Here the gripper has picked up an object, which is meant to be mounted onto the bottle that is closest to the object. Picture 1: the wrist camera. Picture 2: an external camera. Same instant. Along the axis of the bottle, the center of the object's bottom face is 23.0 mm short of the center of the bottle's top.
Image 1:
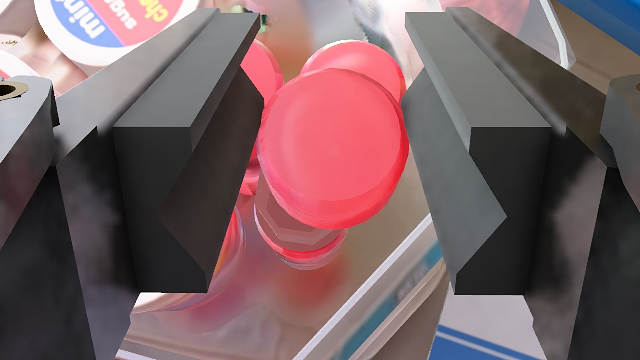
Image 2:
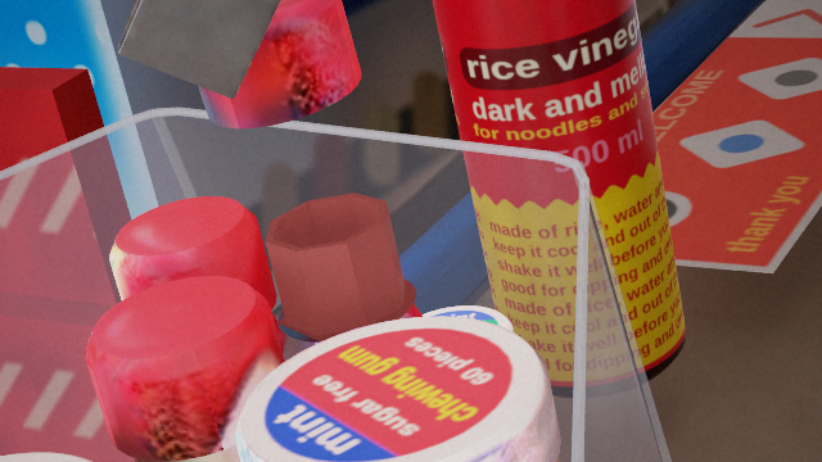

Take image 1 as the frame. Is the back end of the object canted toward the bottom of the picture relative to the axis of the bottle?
No
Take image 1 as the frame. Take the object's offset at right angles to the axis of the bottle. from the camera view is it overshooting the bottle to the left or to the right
to the right
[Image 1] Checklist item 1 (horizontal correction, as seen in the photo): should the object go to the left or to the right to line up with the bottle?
Left
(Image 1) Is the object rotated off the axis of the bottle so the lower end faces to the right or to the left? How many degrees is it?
1° right
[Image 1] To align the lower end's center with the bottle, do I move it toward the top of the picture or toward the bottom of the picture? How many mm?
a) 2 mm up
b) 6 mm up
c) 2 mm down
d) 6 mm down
c
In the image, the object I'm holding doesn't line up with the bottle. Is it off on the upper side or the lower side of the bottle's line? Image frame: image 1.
upper
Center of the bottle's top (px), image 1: (300, 192)
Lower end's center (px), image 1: (332, 162)
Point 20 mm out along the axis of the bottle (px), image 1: (298, 175)
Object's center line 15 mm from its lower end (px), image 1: (332, 141)
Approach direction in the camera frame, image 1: [0.00, 0.20, 0.98]
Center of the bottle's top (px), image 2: (326, 221)
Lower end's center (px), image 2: (284, 95)
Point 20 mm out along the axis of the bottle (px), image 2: (302, 121)
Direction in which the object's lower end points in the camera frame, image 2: [0.24, 0.87, 0.43]
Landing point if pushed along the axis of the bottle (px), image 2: (312, 208)
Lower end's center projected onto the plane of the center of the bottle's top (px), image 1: (330, 183)
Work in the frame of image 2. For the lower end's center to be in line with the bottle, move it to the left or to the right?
Right
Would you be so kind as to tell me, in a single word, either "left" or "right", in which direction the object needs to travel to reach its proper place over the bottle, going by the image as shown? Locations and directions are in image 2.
right
